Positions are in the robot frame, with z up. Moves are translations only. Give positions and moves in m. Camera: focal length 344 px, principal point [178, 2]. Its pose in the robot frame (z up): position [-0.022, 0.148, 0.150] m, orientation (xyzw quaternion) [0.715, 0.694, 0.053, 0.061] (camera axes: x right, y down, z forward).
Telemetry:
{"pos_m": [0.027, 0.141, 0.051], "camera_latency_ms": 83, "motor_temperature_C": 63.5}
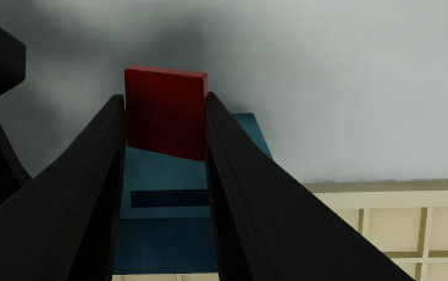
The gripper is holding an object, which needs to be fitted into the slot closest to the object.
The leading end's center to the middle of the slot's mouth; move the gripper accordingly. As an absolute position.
[0.043, 0.143, 0.051]

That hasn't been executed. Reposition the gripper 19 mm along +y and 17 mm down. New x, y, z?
[0.027, 0.160, 0.034]

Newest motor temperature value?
63.5 C
